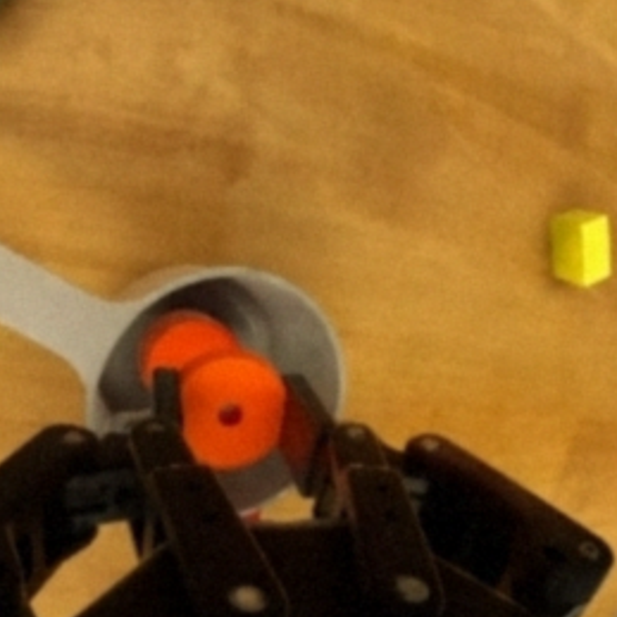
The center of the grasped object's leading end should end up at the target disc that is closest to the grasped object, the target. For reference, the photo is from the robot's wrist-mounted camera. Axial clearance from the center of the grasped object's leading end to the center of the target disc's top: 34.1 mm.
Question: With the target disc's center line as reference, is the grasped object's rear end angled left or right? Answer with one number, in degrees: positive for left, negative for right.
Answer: 9.6
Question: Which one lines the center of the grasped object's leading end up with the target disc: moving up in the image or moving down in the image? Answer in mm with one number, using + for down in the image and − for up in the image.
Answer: 0
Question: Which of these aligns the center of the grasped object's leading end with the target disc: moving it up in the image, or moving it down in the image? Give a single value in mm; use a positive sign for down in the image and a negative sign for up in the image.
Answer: 0
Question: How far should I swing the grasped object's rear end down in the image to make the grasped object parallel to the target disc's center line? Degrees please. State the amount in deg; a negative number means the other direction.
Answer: -5.4
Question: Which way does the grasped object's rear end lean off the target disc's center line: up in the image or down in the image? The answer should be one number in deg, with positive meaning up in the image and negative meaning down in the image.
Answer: -5.4
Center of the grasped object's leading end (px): (225, 402)
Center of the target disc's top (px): (195, 369)
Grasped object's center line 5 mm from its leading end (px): (227, 409)
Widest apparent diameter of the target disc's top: 101 px
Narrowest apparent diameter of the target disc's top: 92 px
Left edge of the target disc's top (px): (145, 371)
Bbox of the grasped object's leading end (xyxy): [165, 346, 282, 453]
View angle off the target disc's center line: 23.4°
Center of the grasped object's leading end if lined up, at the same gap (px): (223, 402)
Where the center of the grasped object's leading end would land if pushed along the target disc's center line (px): (196, 369)
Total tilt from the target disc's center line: 11.0°
